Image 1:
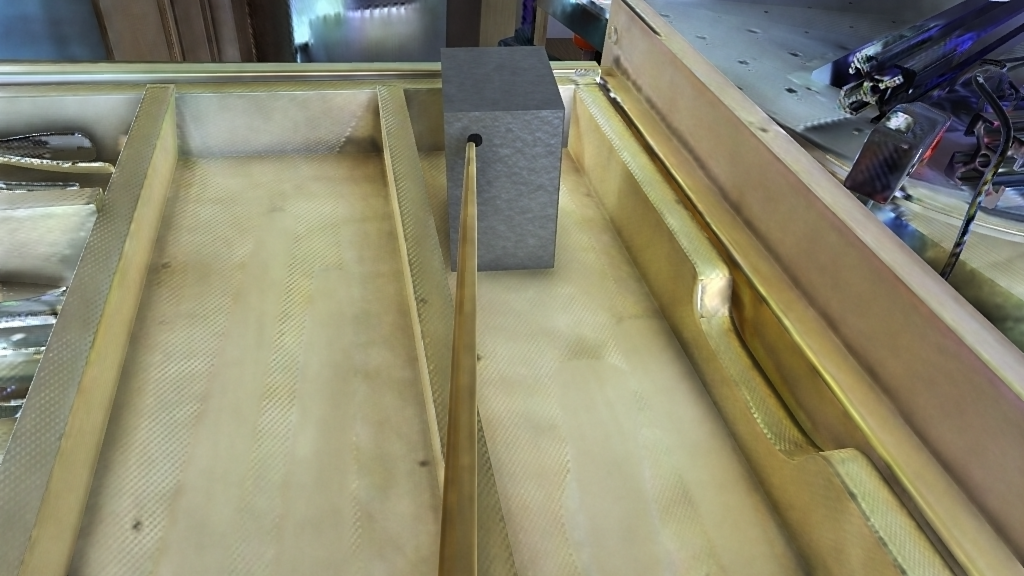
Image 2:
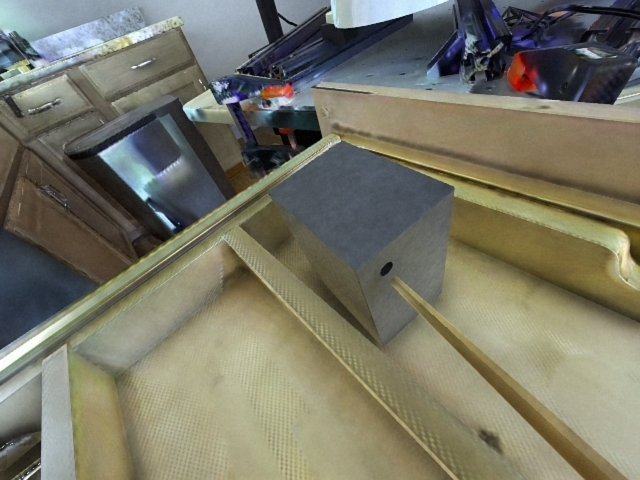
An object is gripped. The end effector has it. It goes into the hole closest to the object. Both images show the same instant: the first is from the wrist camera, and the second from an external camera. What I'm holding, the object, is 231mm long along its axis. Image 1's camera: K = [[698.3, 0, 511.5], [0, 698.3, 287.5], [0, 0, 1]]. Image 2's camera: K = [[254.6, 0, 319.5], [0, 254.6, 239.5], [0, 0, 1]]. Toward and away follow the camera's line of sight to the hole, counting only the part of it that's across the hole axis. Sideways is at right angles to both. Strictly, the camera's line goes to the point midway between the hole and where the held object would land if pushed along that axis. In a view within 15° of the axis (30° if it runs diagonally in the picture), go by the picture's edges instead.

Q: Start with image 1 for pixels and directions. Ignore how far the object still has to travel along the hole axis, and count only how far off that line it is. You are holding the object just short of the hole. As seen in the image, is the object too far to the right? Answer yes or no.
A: No
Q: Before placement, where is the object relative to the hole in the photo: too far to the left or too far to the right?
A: It's too far to the left.
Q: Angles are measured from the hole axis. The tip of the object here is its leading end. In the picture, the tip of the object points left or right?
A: right
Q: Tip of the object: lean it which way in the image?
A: Left
